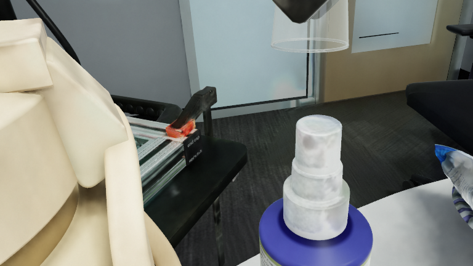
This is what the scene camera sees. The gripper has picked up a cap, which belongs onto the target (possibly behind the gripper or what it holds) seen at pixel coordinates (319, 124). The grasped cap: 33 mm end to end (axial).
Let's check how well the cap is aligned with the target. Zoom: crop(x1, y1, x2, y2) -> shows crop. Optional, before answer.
crop(230, 0, 410, 180)
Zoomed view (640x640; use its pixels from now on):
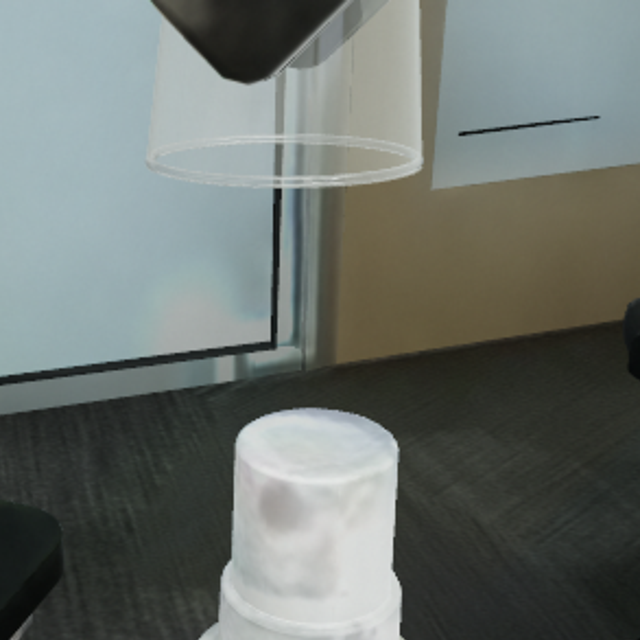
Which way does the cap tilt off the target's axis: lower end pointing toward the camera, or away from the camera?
Toward
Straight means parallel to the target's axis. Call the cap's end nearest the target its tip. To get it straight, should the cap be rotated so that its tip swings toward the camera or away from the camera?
Away from the camera
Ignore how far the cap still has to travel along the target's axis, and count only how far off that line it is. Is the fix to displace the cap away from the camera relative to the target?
No
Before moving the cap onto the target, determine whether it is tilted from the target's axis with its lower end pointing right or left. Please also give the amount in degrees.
1° left
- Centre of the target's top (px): (317, 441)
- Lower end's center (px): (281, 163)
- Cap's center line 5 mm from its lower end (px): (283, 112)
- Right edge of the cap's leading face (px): (422, 164)
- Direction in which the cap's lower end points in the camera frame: [0.03, 0.92, 0.38]
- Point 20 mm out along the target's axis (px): (325, 264)
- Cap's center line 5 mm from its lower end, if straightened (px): (282, 113)
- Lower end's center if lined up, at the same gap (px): (329, 171)
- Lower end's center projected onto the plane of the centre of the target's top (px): (273, 428)
